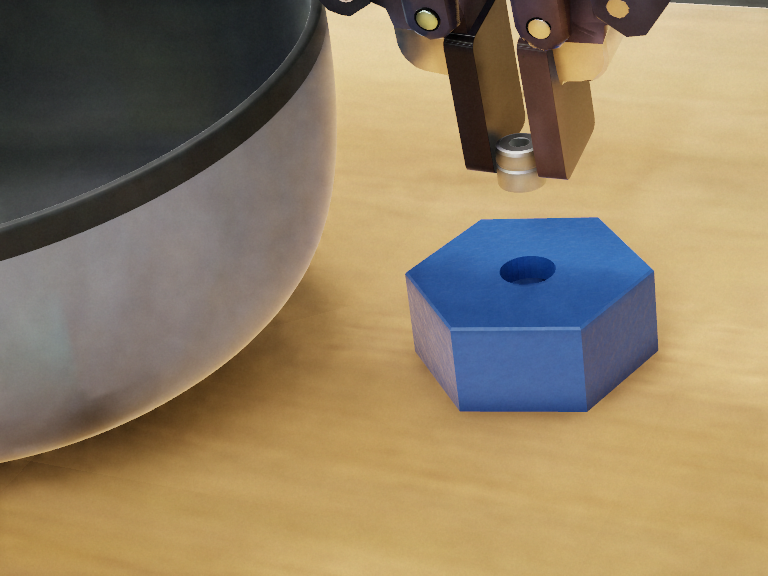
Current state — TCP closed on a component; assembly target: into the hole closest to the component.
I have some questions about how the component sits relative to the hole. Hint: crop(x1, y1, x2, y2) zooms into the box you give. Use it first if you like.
crop(440, 120, 660, 340)
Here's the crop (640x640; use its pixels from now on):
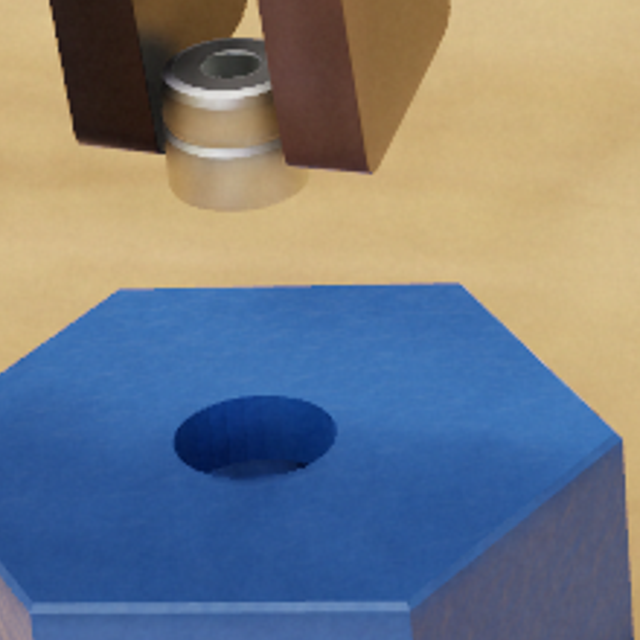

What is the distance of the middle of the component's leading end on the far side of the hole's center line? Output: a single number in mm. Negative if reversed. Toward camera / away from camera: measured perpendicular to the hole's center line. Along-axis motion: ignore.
-3.3
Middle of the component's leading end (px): (239, 181)
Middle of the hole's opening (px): (254, 436)
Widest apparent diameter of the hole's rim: 164 px
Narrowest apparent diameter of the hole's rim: 82 px
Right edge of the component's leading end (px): (311, 175)
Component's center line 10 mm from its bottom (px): (230, 65)
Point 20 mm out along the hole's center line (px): (234, 218)
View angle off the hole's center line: 59.8 degrees
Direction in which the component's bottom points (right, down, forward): [0.10, 0.86, 0.50]
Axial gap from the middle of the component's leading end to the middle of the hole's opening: 25.0 mm
